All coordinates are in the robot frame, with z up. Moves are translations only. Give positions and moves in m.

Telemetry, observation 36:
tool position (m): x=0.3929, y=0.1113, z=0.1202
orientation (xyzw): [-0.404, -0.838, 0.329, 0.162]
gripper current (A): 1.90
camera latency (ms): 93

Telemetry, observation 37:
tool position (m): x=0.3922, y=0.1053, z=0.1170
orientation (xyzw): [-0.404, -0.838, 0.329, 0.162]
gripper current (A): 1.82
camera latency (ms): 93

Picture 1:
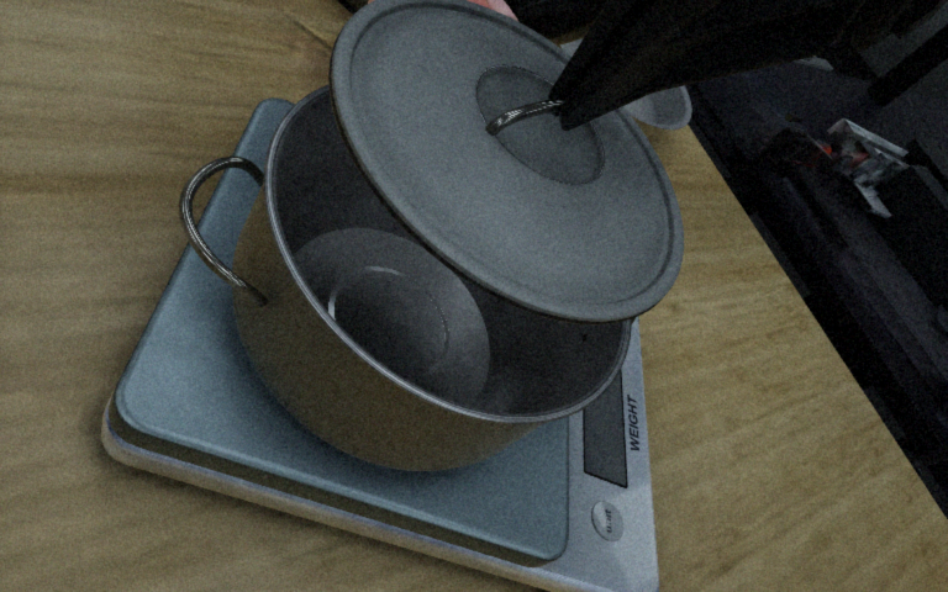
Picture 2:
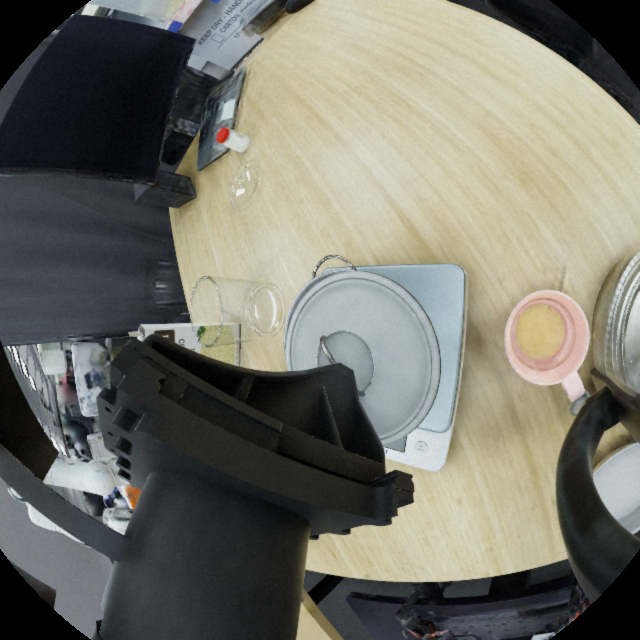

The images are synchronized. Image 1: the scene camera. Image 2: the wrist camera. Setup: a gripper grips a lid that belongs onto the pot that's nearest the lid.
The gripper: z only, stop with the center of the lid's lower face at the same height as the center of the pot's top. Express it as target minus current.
x=0.0000, y=0.0000, z=-0.0164

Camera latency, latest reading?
93 ms

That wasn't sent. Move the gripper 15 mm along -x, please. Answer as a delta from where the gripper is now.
x=-0.0150, y=0.0000, z=0.0000
